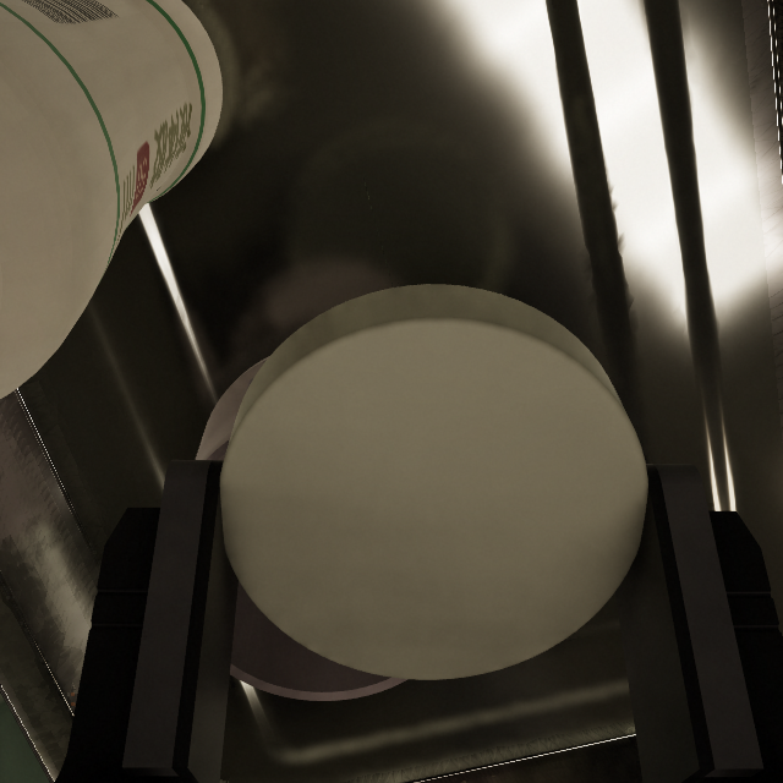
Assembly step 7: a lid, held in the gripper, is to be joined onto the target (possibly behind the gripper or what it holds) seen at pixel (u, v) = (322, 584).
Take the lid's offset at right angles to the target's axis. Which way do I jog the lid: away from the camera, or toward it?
away
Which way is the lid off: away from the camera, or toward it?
toward
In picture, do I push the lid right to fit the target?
No
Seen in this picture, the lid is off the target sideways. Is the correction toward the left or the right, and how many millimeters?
Toward the left, 15.3 mm
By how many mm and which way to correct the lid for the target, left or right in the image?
15.3 mm left
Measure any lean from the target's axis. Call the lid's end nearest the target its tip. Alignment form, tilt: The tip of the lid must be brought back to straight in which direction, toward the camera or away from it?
The tip must be brought back 2° away from the camera.
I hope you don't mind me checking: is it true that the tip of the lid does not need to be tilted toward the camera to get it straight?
Yes
